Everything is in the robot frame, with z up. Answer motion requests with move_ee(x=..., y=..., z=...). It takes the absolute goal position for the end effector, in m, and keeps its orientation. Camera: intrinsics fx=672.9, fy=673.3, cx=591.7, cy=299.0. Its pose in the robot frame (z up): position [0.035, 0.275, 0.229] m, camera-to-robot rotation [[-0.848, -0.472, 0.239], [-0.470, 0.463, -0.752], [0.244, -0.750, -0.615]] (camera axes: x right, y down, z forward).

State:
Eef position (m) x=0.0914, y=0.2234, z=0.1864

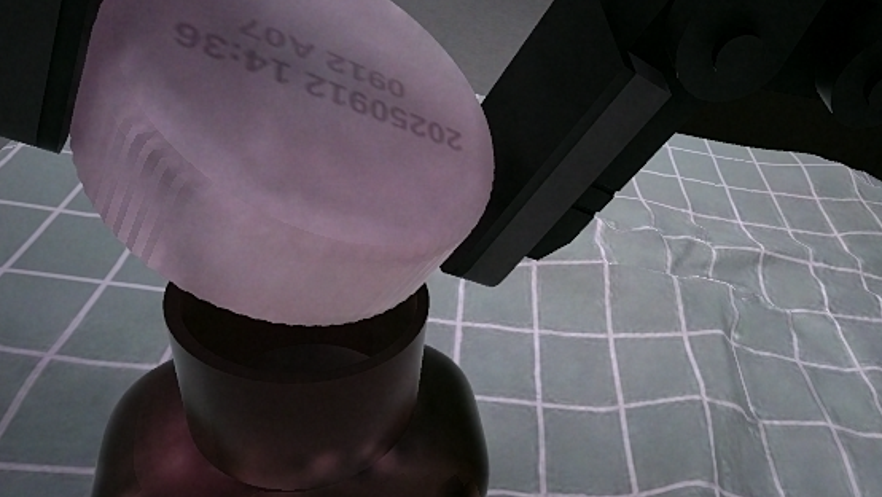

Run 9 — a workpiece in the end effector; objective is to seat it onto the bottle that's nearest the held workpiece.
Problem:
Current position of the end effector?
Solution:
x=0.0914, y=0.2234, z=0.1864
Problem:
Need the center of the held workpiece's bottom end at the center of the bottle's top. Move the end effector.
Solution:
move_ee(x=0.0915, y=0.2208, z=0.1654)
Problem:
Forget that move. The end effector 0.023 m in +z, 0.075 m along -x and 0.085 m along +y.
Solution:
move_ee(x=0.0164, y=0.3084, z=0.2094)
